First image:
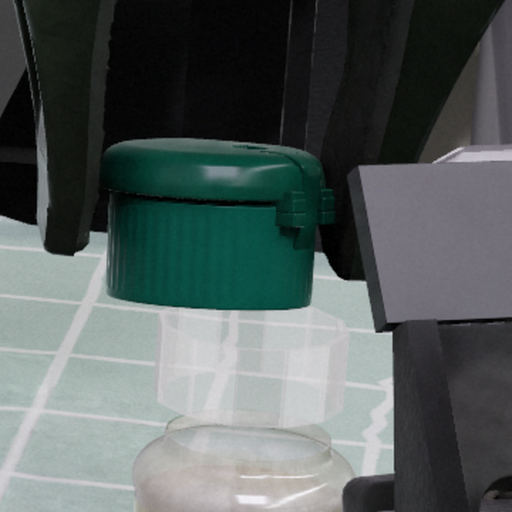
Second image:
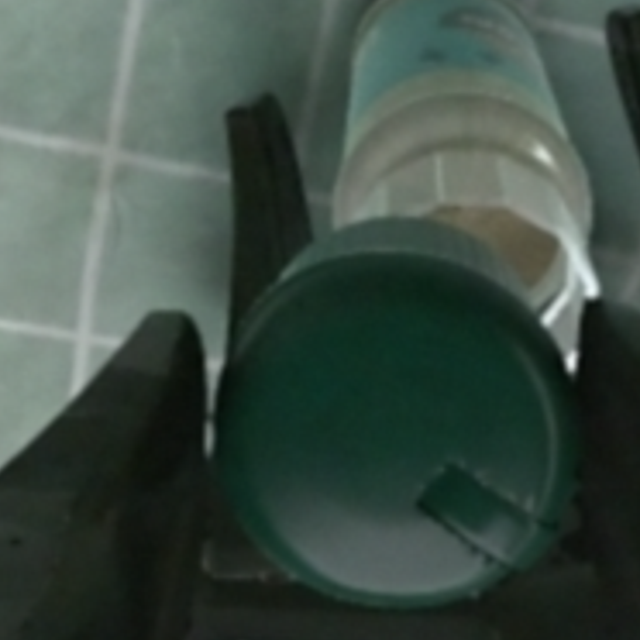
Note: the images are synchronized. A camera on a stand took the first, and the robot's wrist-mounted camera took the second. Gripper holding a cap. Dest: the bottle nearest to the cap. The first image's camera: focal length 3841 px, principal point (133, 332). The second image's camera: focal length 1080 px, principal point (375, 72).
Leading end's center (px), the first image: (208, 300)
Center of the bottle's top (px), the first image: (253, 323)
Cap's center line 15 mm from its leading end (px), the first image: (212, 207)
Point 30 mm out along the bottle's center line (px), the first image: (267, 144)
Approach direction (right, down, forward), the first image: [-0.07, 0.96, 0.28]
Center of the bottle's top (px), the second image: (467, 312)
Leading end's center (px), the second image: (400, 350)
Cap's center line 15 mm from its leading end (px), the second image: (399, 409)
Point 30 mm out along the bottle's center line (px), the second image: (484, 482)
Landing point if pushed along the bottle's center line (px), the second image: (400, 329)
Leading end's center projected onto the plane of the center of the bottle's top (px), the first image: (206, 326)

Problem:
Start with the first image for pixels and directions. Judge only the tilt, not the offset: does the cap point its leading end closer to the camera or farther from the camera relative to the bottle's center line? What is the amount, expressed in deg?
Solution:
10° closer

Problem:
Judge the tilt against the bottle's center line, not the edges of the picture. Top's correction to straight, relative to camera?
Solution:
10° toward the camera.

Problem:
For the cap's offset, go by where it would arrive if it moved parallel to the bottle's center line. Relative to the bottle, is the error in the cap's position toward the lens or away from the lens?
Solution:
Toward the lens

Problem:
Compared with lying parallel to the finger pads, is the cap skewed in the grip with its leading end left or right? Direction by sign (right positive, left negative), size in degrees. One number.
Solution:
3

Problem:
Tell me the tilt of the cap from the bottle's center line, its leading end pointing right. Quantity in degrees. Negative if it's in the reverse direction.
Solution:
1

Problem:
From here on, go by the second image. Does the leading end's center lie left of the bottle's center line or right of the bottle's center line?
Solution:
Left
